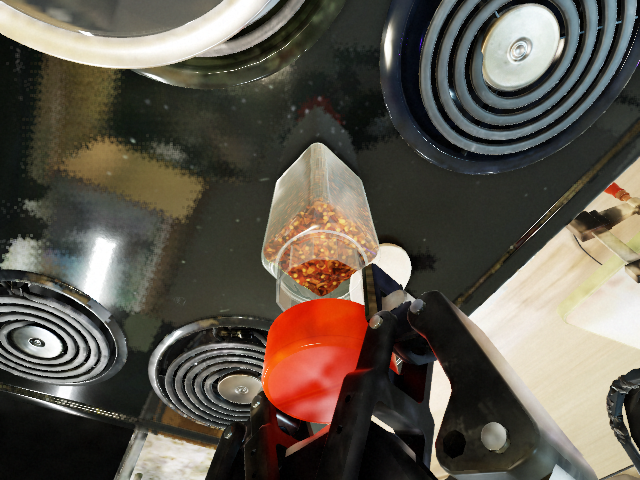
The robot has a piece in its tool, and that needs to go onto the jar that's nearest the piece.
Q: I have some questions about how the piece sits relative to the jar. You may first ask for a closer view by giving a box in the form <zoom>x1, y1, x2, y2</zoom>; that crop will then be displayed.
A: <zoom>230, 190, 440, 400</zoom>
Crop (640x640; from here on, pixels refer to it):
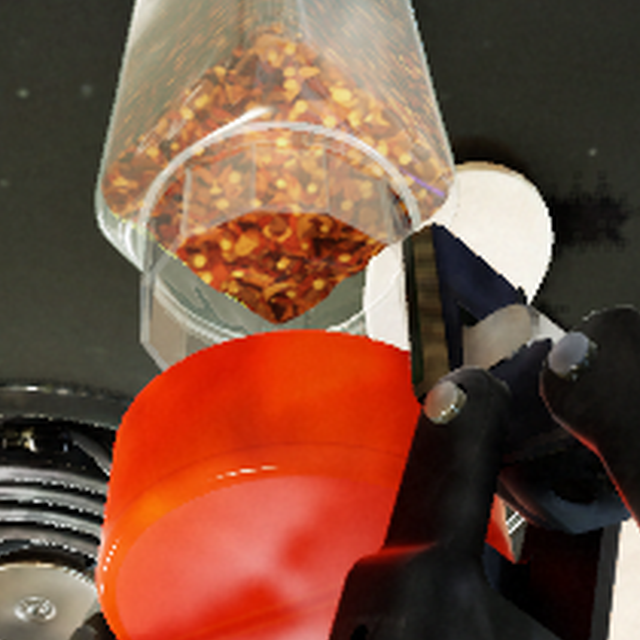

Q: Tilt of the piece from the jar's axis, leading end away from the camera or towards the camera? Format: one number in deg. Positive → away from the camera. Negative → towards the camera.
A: 0

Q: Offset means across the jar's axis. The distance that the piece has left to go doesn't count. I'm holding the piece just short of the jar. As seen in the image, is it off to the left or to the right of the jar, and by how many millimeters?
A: To the right, 2.5 mm
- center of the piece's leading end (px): (303, 469)
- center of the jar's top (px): (281, 319)
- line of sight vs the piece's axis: 50°
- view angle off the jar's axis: 42°
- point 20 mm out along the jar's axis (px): (284, 404)
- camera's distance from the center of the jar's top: 19.3 cm
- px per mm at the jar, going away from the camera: 4.3

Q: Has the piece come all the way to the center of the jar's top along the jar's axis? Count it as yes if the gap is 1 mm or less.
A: no
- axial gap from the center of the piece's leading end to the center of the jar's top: 32.9 mm
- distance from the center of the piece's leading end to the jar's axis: 2.5 mm
